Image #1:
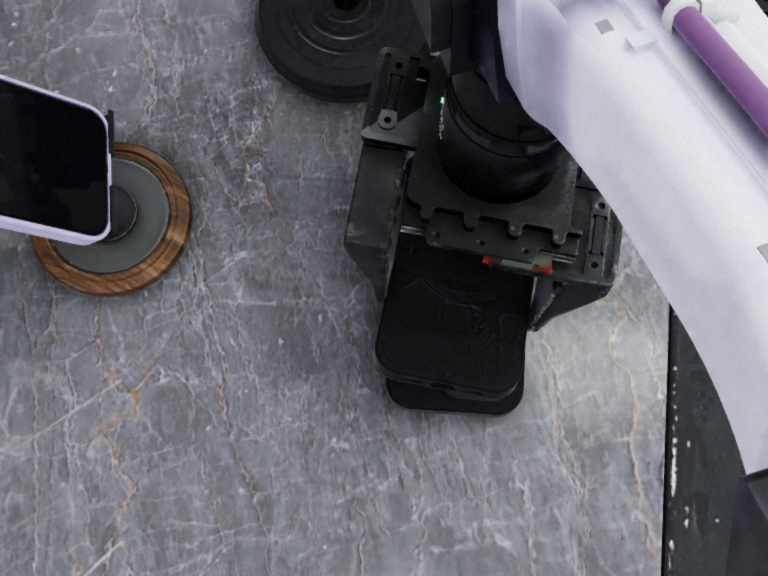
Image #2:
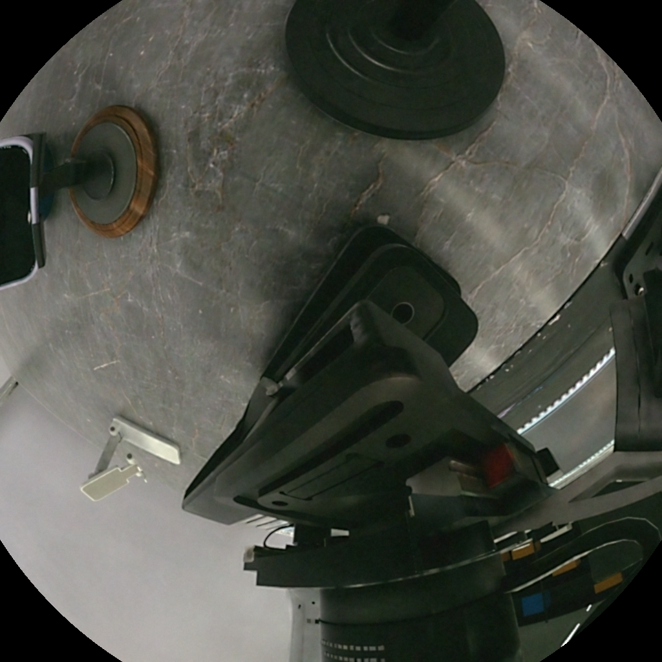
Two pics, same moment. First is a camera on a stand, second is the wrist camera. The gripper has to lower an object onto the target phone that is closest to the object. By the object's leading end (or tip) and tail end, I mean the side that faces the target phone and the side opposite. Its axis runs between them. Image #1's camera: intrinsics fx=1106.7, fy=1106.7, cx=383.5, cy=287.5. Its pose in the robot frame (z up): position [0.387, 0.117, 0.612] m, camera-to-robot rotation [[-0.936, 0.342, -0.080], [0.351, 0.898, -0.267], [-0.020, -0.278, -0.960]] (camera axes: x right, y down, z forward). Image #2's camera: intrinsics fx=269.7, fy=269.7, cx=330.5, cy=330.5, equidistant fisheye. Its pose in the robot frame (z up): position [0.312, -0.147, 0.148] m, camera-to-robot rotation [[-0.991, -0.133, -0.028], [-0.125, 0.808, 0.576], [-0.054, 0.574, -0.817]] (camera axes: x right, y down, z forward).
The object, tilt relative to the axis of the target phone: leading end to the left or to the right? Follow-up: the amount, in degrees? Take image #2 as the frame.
11 degrees left
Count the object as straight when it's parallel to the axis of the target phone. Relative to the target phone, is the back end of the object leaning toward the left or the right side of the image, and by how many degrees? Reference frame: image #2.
Toward the right side, 11 degrees
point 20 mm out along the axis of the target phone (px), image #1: (462, 267)
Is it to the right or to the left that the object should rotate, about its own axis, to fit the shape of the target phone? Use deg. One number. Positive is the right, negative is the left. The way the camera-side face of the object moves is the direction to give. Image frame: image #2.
-7
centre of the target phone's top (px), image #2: (348, 350)
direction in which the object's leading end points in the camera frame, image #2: [-0.13, -0.45, 0.88]
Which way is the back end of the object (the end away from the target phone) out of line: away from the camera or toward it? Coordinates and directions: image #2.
Toward it
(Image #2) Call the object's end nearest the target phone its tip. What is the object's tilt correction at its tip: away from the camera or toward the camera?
The tip needs 8° toward the camera.
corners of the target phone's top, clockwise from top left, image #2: (371, 219), (469, 295), (334, 424), (254, 390)
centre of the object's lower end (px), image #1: (463, 263)
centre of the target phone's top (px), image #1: (460, 277)
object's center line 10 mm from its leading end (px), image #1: (466, 254)
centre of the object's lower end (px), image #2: (347, 383)
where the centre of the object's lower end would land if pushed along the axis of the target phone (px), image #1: (460, 278)
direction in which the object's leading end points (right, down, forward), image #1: [-0.08, 0.47, 0.88]
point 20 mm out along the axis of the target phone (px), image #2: (348, 371)
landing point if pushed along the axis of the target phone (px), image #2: (347, 351)
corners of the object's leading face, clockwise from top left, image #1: (418, 138), (547, 163), (514, 405), (368, 375)
